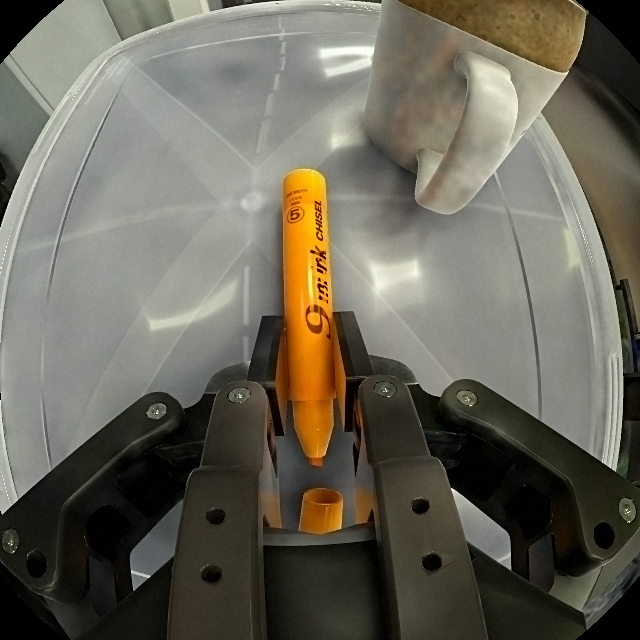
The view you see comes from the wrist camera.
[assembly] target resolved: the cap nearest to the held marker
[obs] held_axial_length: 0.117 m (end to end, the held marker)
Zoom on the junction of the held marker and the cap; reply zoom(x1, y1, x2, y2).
zoom(240, 370, 440, 570)
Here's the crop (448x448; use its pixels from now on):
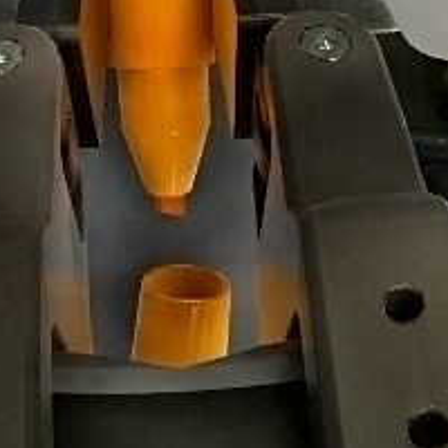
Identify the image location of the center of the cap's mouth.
[186, 282]
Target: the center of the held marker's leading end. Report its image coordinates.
[173, 218]
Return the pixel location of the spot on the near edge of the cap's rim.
[185, 299]
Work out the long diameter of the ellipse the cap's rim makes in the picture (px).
76 px
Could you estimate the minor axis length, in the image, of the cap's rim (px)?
32 px
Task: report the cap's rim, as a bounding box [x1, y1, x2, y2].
[148, 266, 224, 299]
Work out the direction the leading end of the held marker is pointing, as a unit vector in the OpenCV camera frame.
[0.05, 0.98, -0.19]
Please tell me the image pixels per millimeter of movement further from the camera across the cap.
2.4
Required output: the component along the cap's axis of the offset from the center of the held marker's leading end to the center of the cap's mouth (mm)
16.0 mm
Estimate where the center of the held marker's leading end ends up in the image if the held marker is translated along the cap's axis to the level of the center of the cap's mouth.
[166, 301]
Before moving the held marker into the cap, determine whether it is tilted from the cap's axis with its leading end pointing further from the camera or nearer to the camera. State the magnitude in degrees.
nearer, 2 deg
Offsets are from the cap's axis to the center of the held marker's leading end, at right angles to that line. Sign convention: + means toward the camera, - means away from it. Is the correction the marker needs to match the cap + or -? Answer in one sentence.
The correction is -.
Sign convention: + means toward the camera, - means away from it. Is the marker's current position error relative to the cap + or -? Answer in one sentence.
The error is +.
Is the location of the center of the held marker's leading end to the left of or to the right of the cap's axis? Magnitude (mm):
left, 3.2 mm
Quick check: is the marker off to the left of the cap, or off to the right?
It's off to the left.
